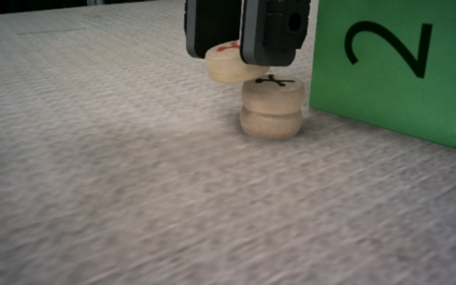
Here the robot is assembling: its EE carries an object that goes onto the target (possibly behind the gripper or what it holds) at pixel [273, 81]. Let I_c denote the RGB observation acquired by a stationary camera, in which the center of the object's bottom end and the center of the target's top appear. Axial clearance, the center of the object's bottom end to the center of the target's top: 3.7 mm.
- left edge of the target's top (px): (242, 80)
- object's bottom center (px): (240, 73)
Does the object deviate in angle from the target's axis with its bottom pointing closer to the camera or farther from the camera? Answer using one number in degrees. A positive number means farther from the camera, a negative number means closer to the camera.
2
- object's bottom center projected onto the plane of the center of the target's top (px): (240, 82)
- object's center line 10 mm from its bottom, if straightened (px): (240, 46)
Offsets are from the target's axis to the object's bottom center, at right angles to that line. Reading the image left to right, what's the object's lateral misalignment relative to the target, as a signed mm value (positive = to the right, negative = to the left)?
-12.7 mm
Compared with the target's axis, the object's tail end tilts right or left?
left
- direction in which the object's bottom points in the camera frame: [0.16, 0.89, 0.43]
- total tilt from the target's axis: 9°
